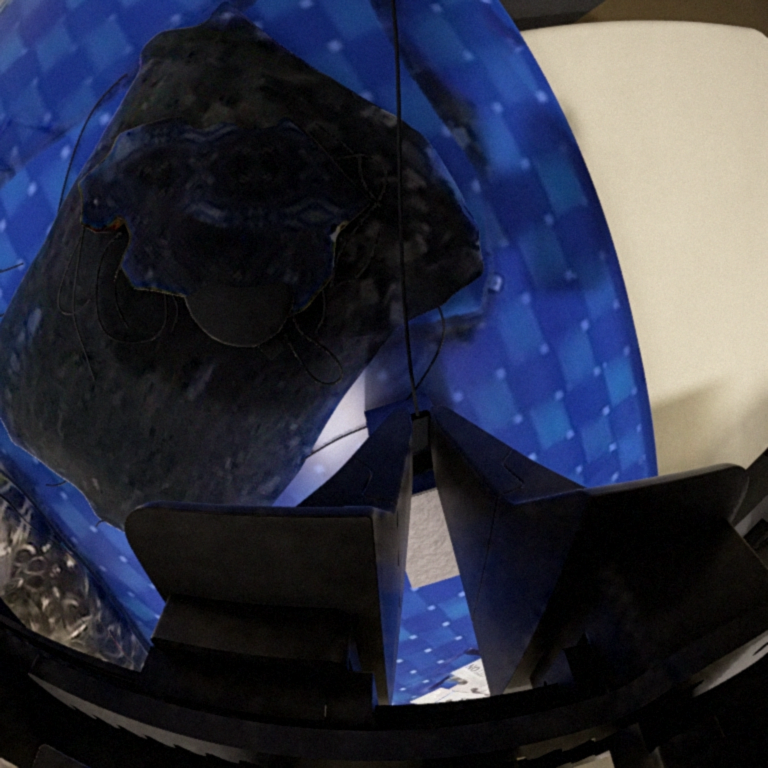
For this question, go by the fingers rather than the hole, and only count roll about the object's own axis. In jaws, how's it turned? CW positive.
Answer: -25.5°
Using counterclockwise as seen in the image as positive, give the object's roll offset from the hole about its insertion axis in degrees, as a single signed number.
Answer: 18.2
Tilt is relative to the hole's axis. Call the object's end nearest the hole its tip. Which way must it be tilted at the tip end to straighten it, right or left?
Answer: right
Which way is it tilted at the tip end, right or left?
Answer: left
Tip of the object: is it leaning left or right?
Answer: Left.
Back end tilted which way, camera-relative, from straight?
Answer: Toward the camera.
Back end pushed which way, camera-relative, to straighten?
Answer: Away from the camera.
